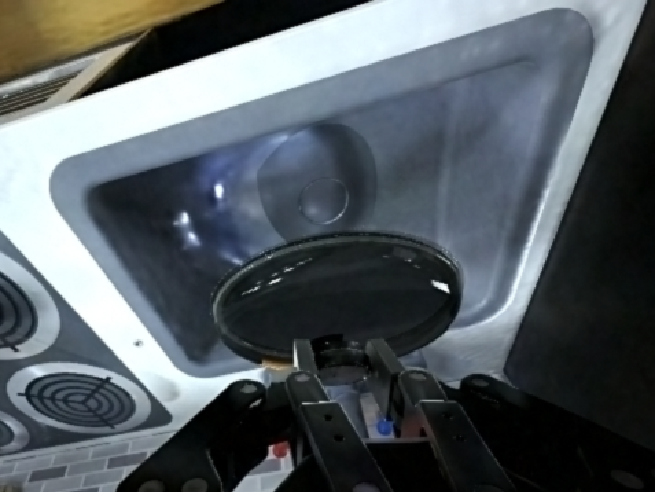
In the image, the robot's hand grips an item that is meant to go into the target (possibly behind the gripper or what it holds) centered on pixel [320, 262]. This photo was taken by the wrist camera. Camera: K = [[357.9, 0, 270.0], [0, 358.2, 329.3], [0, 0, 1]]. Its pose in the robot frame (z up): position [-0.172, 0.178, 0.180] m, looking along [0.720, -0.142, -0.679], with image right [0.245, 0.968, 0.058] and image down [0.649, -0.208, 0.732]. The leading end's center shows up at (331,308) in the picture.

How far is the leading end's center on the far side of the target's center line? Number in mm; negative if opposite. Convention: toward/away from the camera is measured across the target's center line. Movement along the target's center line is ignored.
-10

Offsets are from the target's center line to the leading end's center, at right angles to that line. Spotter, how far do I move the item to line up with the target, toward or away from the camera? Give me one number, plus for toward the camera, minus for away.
-10 mm

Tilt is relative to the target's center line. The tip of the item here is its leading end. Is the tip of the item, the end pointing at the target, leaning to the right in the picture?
Yes

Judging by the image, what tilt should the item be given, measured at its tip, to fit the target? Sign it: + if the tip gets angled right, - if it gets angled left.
-6°

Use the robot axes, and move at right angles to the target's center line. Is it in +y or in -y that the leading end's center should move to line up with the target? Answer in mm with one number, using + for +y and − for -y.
1

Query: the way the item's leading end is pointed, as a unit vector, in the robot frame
[-0.28, 0.09, -0.96]

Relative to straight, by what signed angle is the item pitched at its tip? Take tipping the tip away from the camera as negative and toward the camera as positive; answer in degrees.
+16°

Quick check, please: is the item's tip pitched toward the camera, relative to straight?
Yes

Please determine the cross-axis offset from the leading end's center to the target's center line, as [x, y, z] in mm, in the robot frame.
[9.8, 0.8, 0.0]

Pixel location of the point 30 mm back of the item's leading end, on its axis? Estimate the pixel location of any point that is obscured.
(338,365)

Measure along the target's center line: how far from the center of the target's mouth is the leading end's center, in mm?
51 mm
